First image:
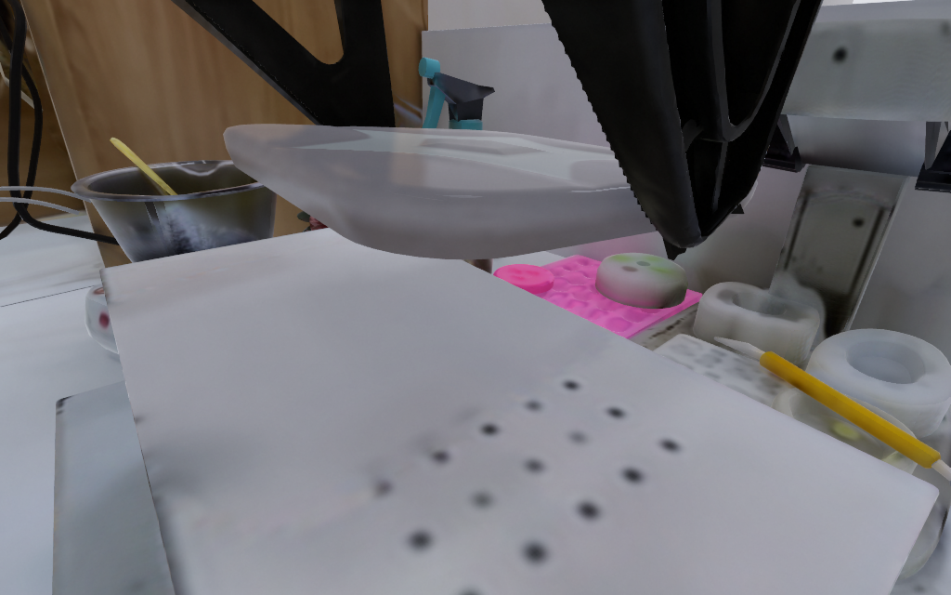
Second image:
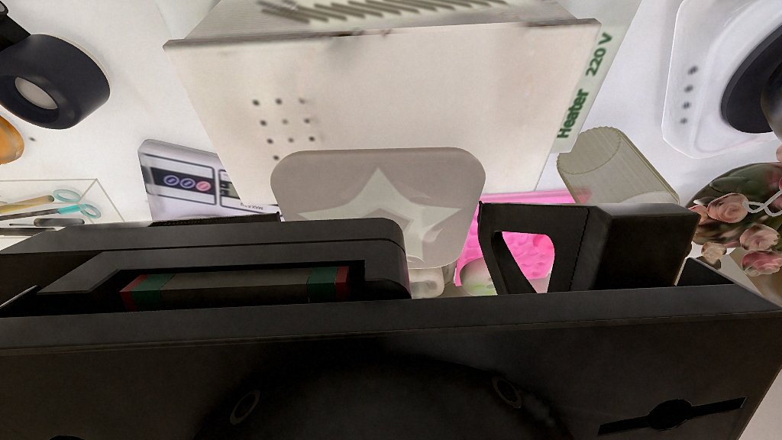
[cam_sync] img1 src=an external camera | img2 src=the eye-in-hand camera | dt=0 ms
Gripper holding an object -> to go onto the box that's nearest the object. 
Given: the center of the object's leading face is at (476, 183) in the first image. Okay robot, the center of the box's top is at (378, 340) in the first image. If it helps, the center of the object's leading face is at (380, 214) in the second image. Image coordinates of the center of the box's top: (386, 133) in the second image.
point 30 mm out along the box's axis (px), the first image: (366, 188)
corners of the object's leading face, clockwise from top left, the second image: (264, 150), (488, 144), (454, 256), (308, 261)
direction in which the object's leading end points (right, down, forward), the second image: [-0.04, -0.80, 0.60]
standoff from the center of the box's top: 29.3 mm
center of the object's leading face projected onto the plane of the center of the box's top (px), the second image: (379, 170)
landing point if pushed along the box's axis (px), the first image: (473, 320)
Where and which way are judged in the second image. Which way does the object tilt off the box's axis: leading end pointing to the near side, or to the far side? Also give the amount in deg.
near side, 4°
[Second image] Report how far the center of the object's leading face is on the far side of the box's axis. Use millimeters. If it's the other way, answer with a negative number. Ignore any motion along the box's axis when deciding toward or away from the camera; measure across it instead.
+20.5
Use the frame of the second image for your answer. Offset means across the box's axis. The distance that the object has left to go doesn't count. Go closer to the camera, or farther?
Closer.
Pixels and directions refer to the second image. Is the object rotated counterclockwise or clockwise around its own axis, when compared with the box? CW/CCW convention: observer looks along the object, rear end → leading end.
clockwise
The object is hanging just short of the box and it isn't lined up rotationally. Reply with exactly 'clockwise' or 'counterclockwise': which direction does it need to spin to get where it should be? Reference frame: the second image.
counterclockwise
